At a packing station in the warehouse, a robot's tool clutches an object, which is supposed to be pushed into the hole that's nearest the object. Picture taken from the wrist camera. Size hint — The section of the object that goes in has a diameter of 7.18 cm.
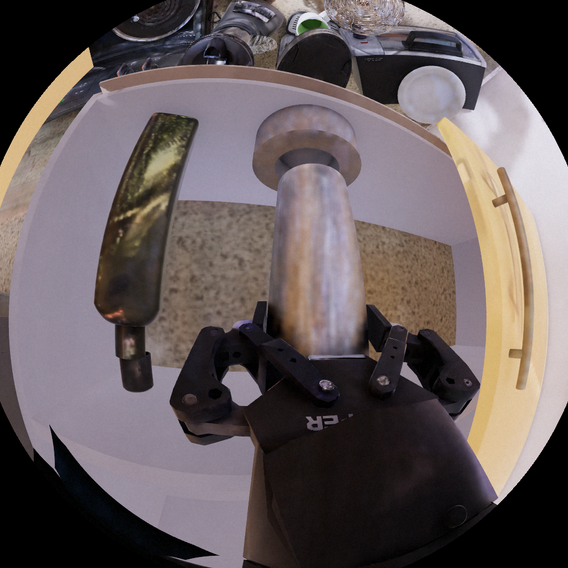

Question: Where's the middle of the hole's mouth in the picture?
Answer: (307, 169)

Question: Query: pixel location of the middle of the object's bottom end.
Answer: (312, 188)

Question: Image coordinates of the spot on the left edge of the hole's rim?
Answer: (274, 170)

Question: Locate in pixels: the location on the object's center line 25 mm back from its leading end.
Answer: (313, 206)

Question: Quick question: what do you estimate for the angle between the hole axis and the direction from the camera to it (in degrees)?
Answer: 51.1

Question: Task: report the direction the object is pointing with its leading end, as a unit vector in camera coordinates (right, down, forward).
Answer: [0.03, -0.95, 0.31]

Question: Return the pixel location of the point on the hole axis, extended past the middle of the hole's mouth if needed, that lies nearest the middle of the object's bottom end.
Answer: (307, 193)

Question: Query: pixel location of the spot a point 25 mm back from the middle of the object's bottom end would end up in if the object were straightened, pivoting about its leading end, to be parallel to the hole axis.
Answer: (312, 209)

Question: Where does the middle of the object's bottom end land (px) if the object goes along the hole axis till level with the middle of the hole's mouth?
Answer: (311, 164)

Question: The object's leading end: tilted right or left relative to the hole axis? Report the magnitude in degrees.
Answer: 1.4 degrees left

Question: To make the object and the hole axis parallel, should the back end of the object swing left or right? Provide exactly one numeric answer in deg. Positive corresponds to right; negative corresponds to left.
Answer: -1.4

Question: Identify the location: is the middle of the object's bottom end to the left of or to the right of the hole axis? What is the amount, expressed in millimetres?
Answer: 5.0 mm right

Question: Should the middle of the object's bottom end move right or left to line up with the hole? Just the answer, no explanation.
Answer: Left

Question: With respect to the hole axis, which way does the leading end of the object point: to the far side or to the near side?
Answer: Far side

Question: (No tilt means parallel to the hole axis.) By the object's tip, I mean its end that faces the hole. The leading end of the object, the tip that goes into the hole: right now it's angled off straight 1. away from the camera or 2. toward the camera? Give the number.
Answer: 1

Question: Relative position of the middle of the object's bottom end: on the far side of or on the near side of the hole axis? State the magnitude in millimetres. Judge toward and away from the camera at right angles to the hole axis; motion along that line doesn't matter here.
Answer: 9.5 mm to the near side

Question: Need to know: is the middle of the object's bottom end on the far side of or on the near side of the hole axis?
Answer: Near side
